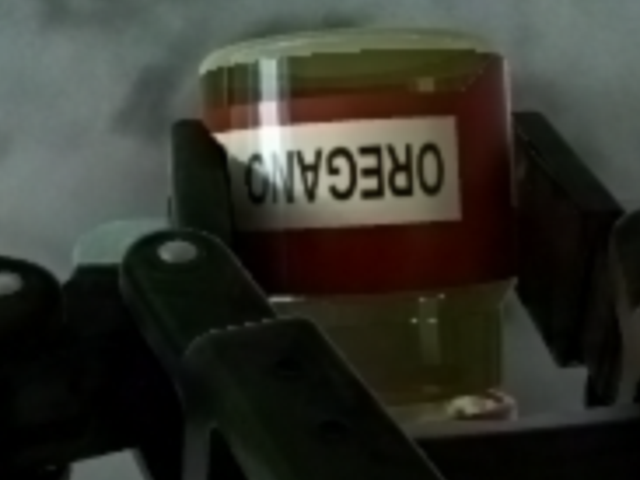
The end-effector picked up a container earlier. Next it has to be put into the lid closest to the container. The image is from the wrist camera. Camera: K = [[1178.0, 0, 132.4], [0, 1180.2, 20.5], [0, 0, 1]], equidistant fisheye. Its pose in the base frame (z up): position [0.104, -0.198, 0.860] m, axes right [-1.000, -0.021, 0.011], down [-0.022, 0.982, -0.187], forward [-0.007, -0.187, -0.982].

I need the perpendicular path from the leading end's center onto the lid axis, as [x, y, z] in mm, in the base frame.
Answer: [-0.4, 0.0, -2.1]
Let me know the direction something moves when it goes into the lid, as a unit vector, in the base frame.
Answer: [-0.04, 1.00, 0.00]
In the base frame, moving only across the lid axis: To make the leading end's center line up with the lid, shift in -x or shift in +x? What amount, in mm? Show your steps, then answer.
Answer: Move right ≈ -0.1 mm, along [-0.98, -0.04, 0.20]
Move away from the camera ≈ 2.1 mm, along [-0.20, -0.01, -0.98]
x: -0.1 × -0.98 + 2.1 × -0.2 = -0.3 mm
=> 0.3 mm -x
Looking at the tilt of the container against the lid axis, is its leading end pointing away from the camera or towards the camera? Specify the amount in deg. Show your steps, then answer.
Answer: If it were straight, the container would be seen about 83° from end-on
It's seen about 81° from end-on
Its rear end leans 83 - 81 = 2° towards the camera, so its leading end points away from the camera
=> 2 deg away
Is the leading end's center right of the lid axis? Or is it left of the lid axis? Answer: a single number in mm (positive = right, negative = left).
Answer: 0.1
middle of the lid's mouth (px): (364, 405)
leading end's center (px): (364, 385)
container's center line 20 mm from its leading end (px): (359, 246)
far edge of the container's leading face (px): (364, 366)
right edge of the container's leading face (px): (504, 377)
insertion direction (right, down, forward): [0.02, 0.98, -0.18]
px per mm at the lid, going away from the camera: 1.0
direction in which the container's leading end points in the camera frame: [0.04, 0.99, -0.16]
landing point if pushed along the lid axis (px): (365, 407)
